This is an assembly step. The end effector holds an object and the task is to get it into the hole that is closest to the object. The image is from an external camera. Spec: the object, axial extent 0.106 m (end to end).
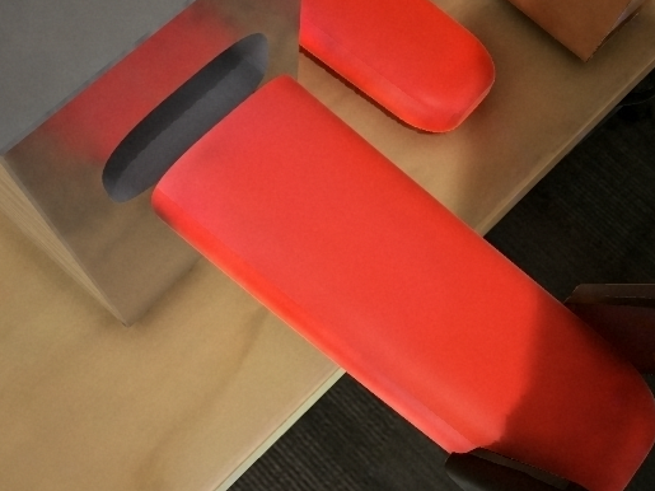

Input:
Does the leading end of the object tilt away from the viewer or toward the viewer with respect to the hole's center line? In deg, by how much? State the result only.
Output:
away, 1°

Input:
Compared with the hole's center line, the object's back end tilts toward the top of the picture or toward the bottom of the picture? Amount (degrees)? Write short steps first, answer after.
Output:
Leading end at (225,144)
50 mm back along its center line: (403,290)
If it were straight, that would be at (402,291)
The difference has a component of 0.8 px toward the top of the picture
At about 4.84 px/mm, that's 0.8 / 4.84 = 0.2 mm
Its back end leans asin(0.2 / 50) = 0° that way
Answer: 0°

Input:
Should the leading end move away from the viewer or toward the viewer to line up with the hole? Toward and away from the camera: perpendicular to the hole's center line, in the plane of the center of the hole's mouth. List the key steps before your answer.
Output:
Leading end at (225,144), hole at (191,117)
Gap along the axis ≈ 6.2 mm
Pushed straight in, it lands at (204,127)
Its miss has a component of 16.8 px away from the viewer
Scale that way ≈ 2.08 px/mm
Offset = 16.8 / 2.08 = 8.1 mm
Answer: toward
